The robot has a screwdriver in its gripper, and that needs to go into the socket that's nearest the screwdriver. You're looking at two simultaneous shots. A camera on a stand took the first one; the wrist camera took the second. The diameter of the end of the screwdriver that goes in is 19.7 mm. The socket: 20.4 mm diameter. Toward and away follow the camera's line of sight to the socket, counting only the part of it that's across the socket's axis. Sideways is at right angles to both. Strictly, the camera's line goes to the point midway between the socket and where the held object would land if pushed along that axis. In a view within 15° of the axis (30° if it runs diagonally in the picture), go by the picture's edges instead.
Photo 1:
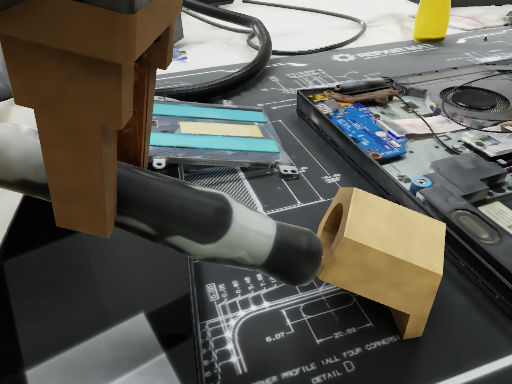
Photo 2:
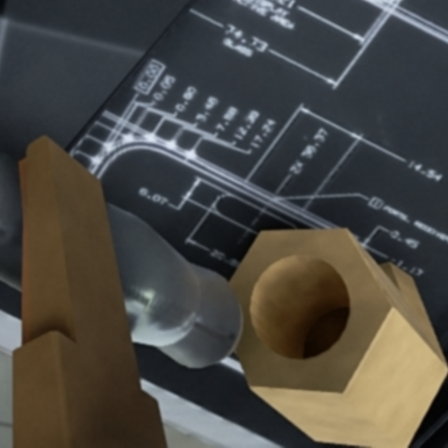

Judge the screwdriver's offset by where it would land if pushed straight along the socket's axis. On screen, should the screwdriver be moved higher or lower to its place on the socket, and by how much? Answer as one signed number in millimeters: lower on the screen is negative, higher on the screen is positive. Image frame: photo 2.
+15 mm

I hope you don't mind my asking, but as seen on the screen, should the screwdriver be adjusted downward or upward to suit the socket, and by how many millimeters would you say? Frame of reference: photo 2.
Upward, 15 mm

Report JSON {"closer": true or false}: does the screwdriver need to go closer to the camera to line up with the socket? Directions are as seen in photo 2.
{"closer": true}

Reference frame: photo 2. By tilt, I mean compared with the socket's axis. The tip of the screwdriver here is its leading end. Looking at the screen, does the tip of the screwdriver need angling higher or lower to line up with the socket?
Lower
